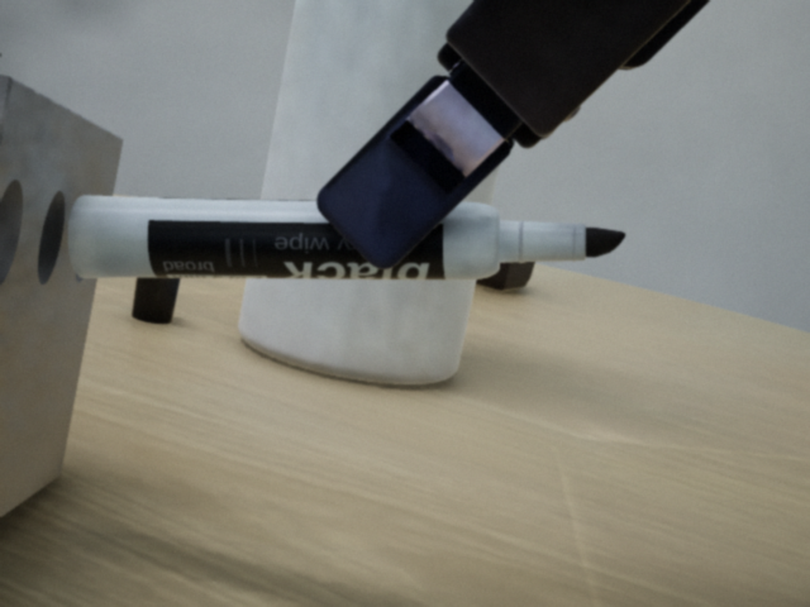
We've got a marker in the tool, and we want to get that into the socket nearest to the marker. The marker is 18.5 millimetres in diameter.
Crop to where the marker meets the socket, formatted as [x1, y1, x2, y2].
[0, 60, 500, 560]
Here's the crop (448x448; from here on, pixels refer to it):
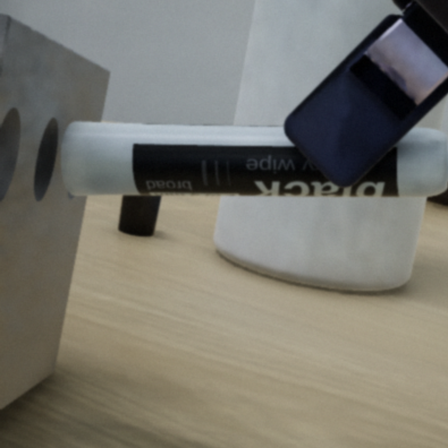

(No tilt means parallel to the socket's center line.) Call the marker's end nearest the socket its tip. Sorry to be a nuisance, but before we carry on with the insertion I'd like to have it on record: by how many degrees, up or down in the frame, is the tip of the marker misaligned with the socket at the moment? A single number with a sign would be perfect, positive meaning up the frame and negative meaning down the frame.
-10°

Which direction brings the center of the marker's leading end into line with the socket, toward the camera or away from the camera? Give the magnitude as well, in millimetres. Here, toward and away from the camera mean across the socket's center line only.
8.9 mm toward

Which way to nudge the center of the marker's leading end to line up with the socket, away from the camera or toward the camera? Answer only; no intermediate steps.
Toward

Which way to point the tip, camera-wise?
Toward the camera.

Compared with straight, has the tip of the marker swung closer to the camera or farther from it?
farther
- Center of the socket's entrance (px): [46, 159]
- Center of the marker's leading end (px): [73, 158]
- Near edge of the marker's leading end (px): [59, 157]
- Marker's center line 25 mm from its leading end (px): [171, 159]
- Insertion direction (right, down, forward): [-0.98, -0.19, -0.04]
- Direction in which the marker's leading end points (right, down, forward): [-0.99, -0.02, 0.13]
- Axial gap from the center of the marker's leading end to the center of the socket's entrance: 4.6 mm
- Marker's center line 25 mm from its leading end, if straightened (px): [172, 177]
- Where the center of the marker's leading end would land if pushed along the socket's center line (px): [55, 155]
